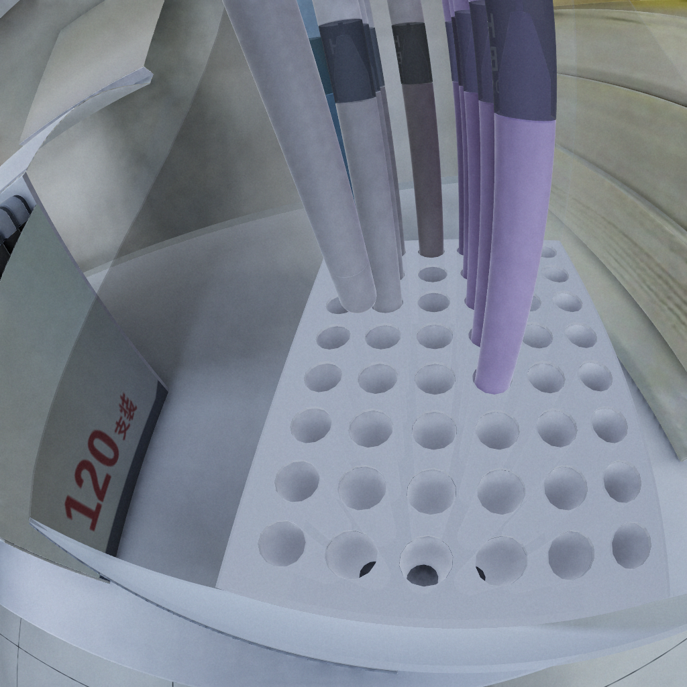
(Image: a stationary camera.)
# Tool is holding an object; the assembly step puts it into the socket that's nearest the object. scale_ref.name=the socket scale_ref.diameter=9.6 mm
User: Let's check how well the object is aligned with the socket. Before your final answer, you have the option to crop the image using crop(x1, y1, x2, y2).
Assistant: crop(220, 130, 510, 420)
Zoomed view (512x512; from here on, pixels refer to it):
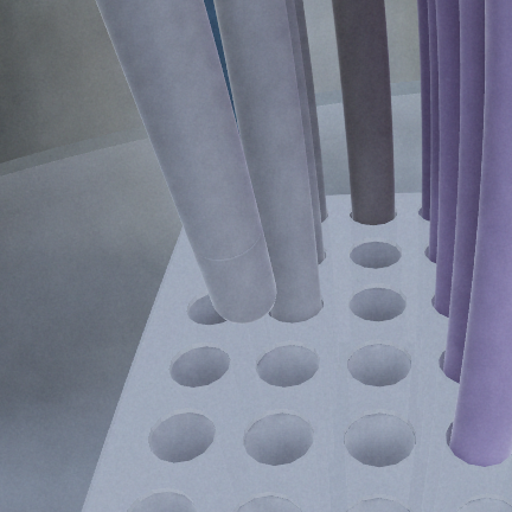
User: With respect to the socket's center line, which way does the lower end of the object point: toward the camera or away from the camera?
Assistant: away
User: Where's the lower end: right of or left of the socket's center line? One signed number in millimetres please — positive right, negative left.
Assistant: -4.2
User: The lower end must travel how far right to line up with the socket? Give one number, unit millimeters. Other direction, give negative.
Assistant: 4.2
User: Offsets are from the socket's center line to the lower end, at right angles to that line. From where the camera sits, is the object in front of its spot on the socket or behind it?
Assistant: in front
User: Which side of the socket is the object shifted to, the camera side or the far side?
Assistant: The camera side, 1.8 mm.
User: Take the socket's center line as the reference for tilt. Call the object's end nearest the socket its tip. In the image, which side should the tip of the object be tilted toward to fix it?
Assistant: Left
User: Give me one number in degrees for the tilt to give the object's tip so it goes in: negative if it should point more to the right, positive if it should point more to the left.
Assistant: +3°
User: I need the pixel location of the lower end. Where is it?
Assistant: [246, 301]
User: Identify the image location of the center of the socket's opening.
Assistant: [287, 362]
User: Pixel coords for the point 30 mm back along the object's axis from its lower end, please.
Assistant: [188, 115]
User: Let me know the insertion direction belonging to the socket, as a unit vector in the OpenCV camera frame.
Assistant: [0.19, 0.68, 0.71]
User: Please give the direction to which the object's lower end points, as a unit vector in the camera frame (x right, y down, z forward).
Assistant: [0.22, 0.51, 0.83]
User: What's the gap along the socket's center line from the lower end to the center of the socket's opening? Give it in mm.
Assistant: 14.4 mm
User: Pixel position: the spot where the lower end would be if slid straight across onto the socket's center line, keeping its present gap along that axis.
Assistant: [275, 287]
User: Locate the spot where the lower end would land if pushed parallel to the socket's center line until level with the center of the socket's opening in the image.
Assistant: [261, 376]
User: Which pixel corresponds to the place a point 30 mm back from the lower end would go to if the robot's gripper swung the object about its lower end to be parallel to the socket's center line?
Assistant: [200, 85]
